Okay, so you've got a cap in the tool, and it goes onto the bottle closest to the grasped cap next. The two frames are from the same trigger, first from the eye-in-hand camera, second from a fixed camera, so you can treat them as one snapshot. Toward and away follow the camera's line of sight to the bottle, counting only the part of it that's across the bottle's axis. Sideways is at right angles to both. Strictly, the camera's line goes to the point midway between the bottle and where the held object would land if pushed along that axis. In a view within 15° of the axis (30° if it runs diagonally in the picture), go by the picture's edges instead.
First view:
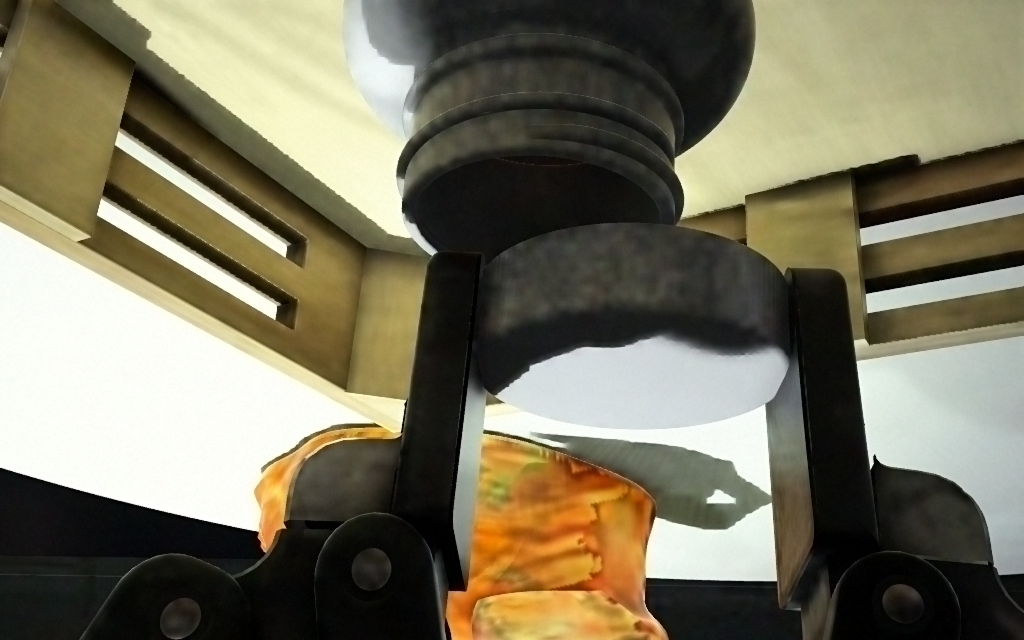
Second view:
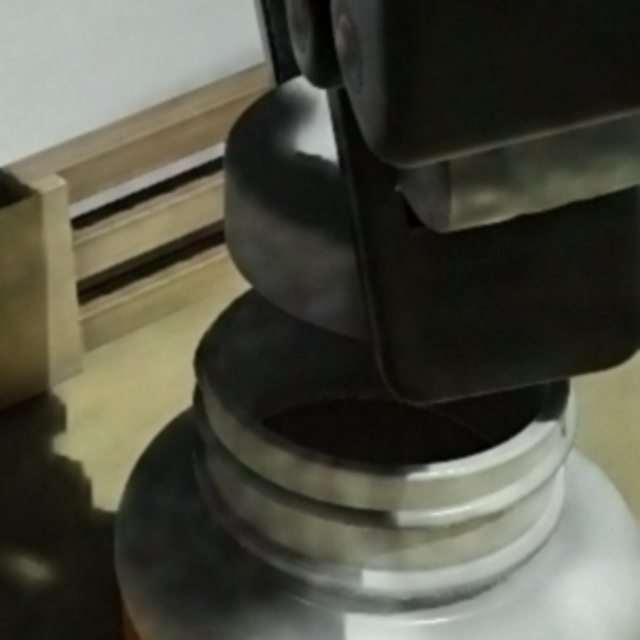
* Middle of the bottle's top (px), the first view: [537, 225]
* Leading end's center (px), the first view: [630, 300]
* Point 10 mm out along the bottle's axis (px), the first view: [533, 295]
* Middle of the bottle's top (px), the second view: [377, 356]
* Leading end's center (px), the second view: [420, 230]
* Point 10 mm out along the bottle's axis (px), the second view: [382, 279]
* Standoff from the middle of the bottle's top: 7 mm
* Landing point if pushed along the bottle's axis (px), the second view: [416, 279]
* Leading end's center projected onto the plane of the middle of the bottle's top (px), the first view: [630, 256]
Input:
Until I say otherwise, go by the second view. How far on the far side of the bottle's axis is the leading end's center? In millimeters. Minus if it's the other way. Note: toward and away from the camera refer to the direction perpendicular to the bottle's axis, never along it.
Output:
14
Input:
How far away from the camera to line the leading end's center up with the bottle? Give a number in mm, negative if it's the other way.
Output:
-14
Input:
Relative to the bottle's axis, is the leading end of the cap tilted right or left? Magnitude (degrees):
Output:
0 deg
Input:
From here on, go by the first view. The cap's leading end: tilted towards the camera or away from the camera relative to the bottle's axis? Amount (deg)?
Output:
0 deg
